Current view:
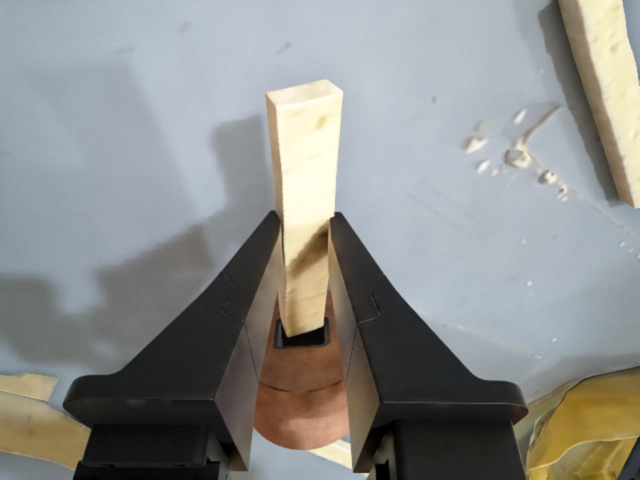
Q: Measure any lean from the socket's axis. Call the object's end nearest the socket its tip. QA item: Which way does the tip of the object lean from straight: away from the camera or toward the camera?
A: The tip leans 8.6° away from the camera.
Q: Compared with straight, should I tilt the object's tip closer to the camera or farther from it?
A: Closer to the camera.
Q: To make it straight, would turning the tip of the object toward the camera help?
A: Yes
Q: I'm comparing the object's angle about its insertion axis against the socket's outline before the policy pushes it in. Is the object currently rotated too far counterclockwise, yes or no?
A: Yes.
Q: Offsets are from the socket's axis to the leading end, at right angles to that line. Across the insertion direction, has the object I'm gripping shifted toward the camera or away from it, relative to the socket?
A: It has shifted away from the camera.
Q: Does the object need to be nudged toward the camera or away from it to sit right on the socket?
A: Toward it
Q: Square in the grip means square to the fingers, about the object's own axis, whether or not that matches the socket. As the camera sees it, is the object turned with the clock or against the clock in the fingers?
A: against
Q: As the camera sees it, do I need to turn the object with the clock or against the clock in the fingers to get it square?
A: with
